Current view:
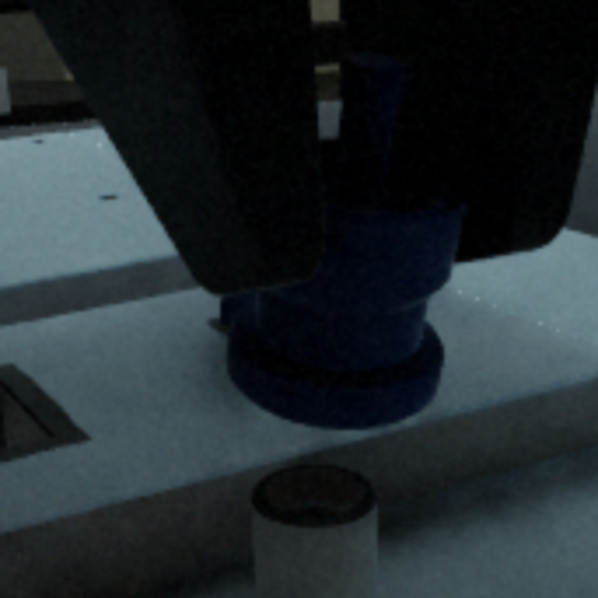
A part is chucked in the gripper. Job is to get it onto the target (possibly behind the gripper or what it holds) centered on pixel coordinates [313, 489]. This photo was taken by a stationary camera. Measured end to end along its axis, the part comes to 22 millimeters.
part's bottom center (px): (330, 375)
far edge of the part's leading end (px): (331, 325)
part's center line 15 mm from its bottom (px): (359, 170)
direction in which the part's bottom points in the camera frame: [-0.04, 0.85, 0.52]
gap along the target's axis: 6.0 mm
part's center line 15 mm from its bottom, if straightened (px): (328, 159)
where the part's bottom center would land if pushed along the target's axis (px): (331, 454)
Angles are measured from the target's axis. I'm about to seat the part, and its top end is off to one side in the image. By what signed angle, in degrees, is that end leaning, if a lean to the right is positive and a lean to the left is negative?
7°
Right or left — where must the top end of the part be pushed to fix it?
It must be pushed to the left.
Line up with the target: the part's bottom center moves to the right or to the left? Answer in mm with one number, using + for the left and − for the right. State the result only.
+1.3
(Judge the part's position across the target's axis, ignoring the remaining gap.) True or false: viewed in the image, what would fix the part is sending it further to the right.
False
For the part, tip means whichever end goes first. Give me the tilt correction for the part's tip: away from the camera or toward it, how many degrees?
Toward the camera, 9°
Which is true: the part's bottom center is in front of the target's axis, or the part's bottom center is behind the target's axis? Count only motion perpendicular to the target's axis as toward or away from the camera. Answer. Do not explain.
behind
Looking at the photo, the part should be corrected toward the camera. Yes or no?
Yes
